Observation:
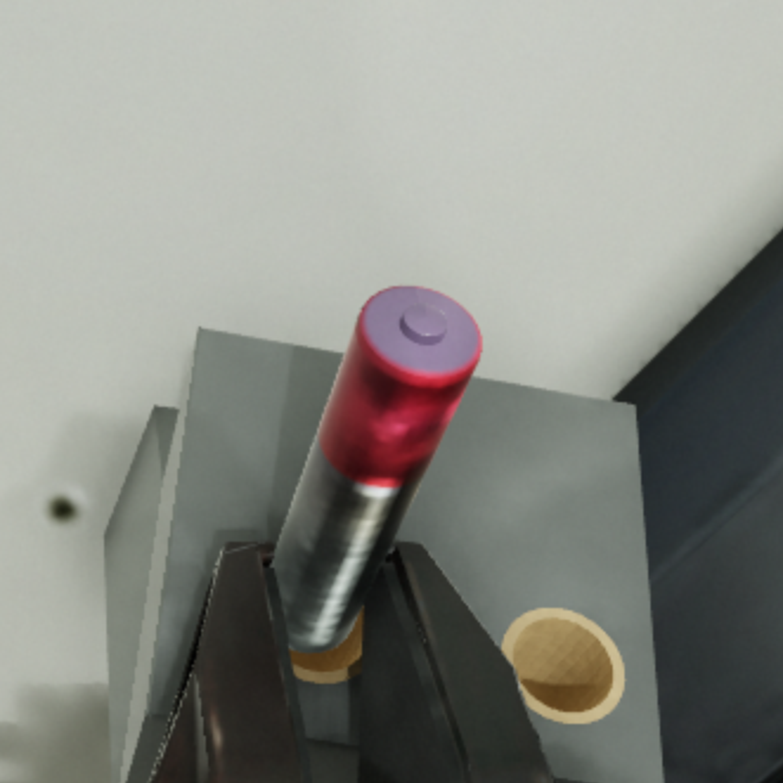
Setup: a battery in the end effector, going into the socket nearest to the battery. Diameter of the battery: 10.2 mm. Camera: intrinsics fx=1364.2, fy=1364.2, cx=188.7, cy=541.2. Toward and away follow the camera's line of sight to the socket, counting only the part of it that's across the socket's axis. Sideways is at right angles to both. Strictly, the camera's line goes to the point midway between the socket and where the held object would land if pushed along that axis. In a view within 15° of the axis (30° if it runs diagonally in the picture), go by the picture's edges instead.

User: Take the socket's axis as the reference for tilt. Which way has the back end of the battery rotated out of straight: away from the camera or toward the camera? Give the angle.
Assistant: Away from the camera, 4°
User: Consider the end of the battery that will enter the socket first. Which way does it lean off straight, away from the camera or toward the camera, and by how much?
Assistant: Toward the camera, 4°
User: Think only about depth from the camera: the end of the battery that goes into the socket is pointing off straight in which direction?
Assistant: Toward the camera
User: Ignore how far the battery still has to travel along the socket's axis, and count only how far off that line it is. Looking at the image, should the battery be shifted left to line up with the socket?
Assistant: No
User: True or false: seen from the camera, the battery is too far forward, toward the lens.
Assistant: True
